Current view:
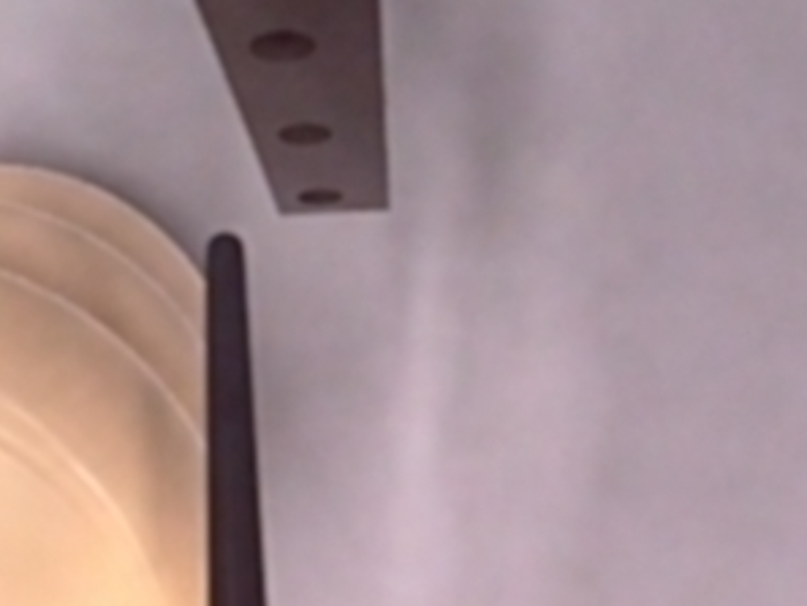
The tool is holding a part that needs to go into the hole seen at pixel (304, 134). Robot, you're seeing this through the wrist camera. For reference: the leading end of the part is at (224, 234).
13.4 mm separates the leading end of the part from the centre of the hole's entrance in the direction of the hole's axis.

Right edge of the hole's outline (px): (332, 134)
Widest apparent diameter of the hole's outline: 55 px
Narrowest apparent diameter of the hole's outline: 22 px
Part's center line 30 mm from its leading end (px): (233, 498)
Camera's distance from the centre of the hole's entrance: 11.4 cm
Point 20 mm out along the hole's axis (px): (310, 294)
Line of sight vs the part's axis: 63°
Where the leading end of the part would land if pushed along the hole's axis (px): (223, 126)
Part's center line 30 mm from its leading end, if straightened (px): (229, 503)

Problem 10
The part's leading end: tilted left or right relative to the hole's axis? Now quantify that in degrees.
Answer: Left, 1°

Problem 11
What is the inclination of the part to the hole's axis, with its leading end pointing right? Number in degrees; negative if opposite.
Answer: -1

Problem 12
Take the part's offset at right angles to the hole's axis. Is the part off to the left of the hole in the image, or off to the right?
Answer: It's off to the left.

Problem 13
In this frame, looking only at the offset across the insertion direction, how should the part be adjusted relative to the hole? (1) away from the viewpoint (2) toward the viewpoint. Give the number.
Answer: 1

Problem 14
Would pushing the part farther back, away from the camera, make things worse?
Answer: No

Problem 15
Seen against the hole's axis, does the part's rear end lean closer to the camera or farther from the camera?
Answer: Closer
